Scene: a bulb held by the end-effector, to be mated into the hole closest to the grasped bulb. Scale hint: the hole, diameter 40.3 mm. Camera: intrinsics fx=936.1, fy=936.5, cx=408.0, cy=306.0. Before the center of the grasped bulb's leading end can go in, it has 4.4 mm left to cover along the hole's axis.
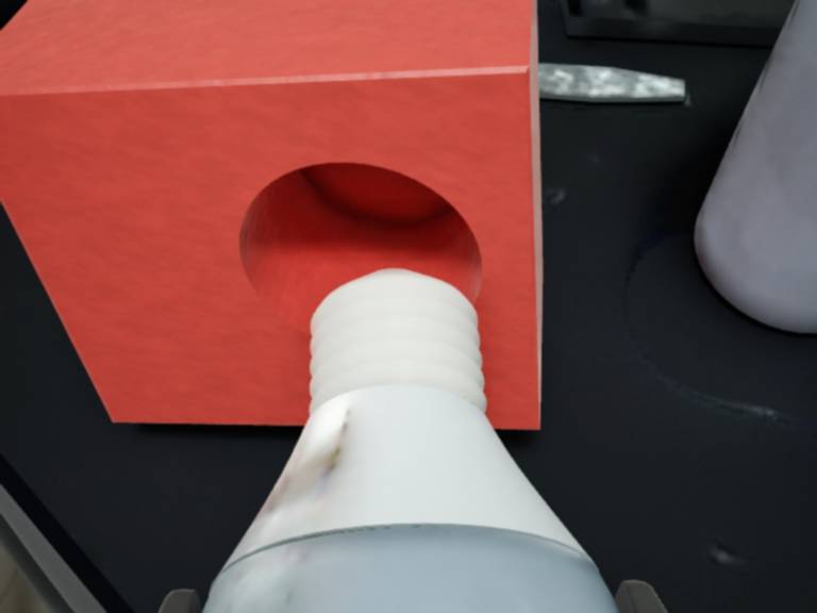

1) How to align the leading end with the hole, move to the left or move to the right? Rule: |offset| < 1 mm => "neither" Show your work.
Leading end at [392, 286], hole at [359, 265]
Gap along the axis ≈ 4.4 mm
Pushed straight in, it lands at [396, 268]
Its miss has a component of 36.7 px to the right
Scale that way ≈ 6.13 px/mm
Offset = 36.7 / 6.13 = 6.0 mm
Answer: left

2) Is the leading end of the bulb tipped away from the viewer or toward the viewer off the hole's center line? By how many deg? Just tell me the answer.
toward, 11°

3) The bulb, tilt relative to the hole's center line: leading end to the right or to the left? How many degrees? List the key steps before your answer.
Leading end at [392, 286]
50 mm back along its center line: [406, 600]
If it were straight, that would be at [340, 562]
The difference has a component of 76.7 px to the right
At about 7.95 px/mm, that's 76.7 / 7.95 = 9.6 mm
Its tail end leans asin(9.6 / 50) = 11° that way, so its leading end points to the left
Answer: left, 11°
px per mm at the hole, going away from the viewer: 4.5
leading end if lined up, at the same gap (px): [355, 283]
